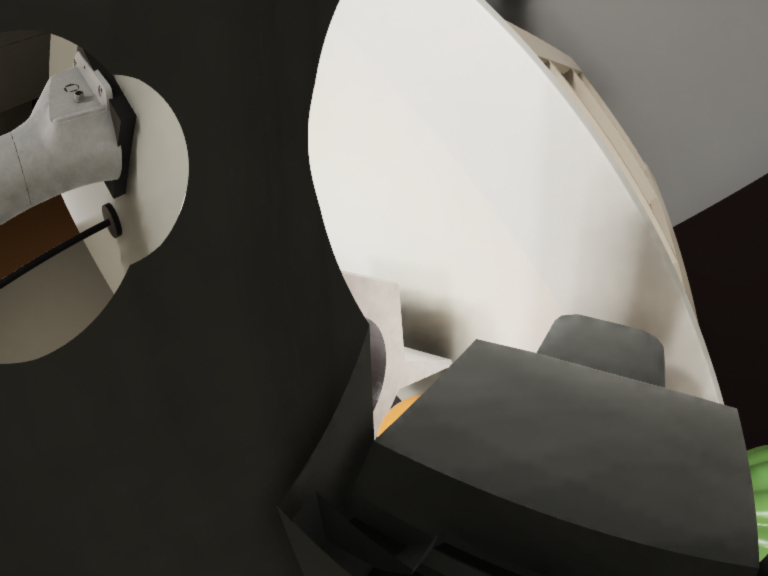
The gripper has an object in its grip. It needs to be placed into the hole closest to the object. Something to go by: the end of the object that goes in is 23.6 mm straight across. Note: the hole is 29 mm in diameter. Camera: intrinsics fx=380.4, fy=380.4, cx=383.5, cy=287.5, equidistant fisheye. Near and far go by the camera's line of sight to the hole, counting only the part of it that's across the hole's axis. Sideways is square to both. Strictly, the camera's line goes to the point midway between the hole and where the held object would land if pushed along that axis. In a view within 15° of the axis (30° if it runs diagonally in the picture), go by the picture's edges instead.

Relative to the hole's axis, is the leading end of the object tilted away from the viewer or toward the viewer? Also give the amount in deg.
Toward, 1°
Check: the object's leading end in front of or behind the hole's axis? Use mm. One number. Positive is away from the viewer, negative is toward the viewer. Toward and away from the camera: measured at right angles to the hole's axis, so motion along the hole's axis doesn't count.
12.6
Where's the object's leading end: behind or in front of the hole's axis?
Behind
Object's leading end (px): [384, 425]
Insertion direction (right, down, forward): [-0.84, -0.17, 0.52]
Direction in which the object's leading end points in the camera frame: [-0.85, -0.17, 0.51]
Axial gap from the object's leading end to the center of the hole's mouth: 4.7 mm
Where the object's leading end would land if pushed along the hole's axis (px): [366, 418]
